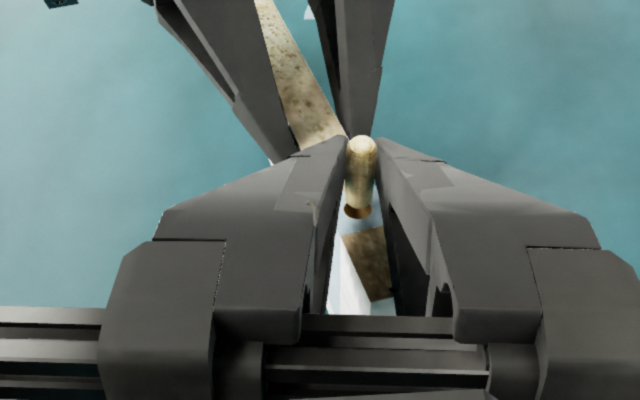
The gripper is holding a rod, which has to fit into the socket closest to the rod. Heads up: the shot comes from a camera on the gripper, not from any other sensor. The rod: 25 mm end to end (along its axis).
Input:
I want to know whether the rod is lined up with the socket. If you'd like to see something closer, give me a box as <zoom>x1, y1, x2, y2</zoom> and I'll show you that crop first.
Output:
<zoom>310, 70, 470, 230</zoom>
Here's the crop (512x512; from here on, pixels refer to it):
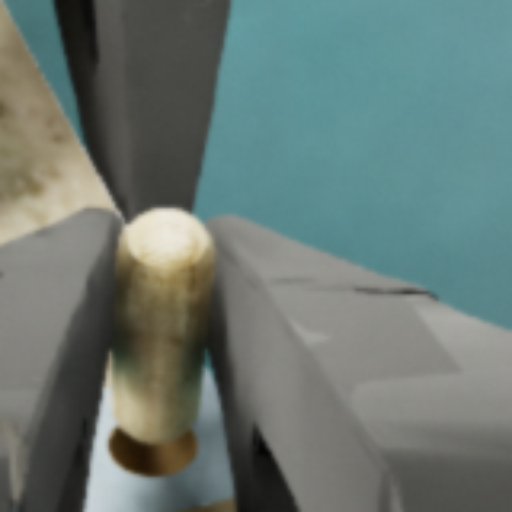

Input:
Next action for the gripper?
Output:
Tilt the rod's upper end 2 degrees left and 12 degrees away from the camera, pivoting on its lower end. Move the rod 2.1 mm towards the camera. Then push it straight in.

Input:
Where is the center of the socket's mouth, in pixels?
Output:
(152, 445)

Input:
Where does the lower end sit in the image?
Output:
(154, 414)

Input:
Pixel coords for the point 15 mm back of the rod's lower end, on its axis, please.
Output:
(161, 313)

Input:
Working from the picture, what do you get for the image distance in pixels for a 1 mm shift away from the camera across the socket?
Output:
7.8

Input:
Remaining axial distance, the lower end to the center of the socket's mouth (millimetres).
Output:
1.8 mm

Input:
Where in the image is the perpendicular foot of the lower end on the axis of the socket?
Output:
(152, 430)

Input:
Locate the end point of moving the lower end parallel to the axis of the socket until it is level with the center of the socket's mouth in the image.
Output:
(154, 428)
